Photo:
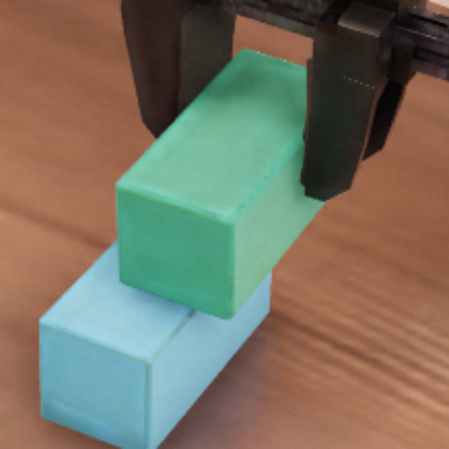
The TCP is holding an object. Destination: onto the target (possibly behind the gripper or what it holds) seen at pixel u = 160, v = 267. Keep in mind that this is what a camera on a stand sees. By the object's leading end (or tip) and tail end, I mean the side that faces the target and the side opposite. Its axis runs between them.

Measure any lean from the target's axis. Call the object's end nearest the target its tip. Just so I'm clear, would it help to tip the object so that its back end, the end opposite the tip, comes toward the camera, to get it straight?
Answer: No
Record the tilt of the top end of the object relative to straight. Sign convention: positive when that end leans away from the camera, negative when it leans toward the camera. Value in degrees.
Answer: -2°
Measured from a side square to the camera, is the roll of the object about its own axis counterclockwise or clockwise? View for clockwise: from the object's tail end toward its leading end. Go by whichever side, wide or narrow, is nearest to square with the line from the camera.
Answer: clockwise
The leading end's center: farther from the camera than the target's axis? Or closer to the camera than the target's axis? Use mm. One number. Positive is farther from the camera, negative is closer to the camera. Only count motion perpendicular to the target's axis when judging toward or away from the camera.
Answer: +12
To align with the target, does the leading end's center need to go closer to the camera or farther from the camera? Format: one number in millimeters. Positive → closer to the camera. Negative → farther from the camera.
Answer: +12
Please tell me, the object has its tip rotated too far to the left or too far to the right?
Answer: Too far to the right.
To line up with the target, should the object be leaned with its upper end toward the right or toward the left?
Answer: Its upper end should be leaned toward the right.
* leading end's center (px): (236, 228)
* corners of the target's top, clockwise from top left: (169, 180), (278, 217), (151, 363), (34, 320)
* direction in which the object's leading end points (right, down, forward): [-0.06, 0.81, 0.59]
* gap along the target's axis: 3 mm
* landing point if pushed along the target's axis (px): (235, 239)
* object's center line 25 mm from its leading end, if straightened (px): (240, 140)
